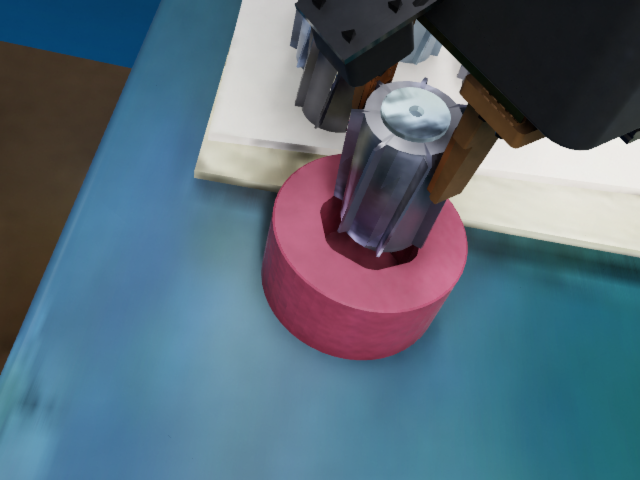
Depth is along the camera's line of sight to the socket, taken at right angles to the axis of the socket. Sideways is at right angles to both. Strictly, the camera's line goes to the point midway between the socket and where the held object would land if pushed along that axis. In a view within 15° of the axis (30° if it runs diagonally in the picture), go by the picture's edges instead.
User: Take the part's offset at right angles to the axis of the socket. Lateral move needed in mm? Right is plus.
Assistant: -3 mm
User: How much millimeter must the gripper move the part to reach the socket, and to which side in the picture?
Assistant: 3 mm to the left
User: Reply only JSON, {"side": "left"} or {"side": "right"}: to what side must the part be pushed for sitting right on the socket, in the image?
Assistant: {"side": "left"}
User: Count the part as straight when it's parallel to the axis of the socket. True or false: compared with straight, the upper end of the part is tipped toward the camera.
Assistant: True
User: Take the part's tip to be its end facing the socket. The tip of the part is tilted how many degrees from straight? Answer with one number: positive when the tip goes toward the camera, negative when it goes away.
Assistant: -4°
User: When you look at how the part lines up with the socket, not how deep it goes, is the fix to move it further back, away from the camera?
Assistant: No
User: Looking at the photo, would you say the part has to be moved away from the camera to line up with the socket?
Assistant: No
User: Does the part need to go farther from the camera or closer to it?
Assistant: Closer to the camera, by 5 mm.
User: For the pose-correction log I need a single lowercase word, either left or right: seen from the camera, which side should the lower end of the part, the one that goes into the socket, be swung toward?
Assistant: left
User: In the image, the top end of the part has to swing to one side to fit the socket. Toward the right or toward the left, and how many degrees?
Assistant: Toward the right, 3°
